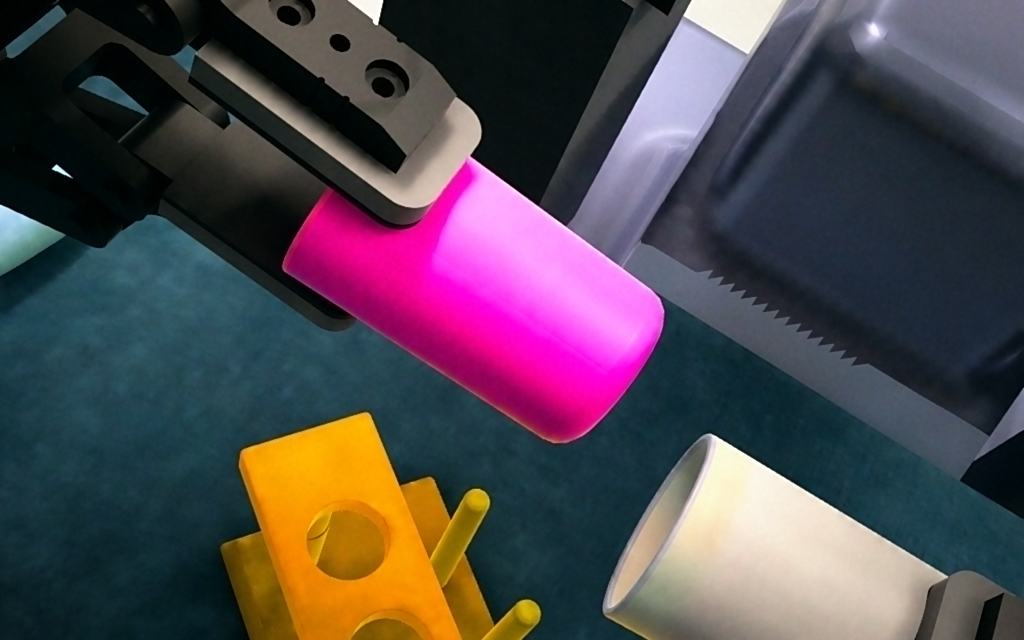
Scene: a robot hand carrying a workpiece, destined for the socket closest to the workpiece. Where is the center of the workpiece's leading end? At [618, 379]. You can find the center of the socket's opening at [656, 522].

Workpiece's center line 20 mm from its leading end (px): [520, 306]
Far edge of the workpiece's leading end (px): [604, 374]
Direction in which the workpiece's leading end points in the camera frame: [0.80, 0.59, 0.08]
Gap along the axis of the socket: 18.9 mm
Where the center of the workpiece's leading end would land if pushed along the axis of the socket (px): [718, 439]
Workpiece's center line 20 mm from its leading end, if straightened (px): [513, 316]
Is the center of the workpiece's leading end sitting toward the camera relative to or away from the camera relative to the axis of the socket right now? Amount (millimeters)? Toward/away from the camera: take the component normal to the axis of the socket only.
11.8 mm toward
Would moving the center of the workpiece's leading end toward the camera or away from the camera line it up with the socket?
Away
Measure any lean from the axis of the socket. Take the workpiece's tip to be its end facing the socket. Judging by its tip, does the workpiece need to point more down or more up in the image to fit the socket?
up
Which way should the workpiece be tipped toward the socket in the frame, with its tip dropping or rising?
rising
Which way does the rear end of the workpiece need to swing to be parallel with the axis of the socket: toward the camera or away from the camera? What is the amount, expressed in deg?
7° away
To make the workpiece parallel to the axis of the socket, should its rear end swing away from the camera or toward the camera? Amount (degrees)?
7° away
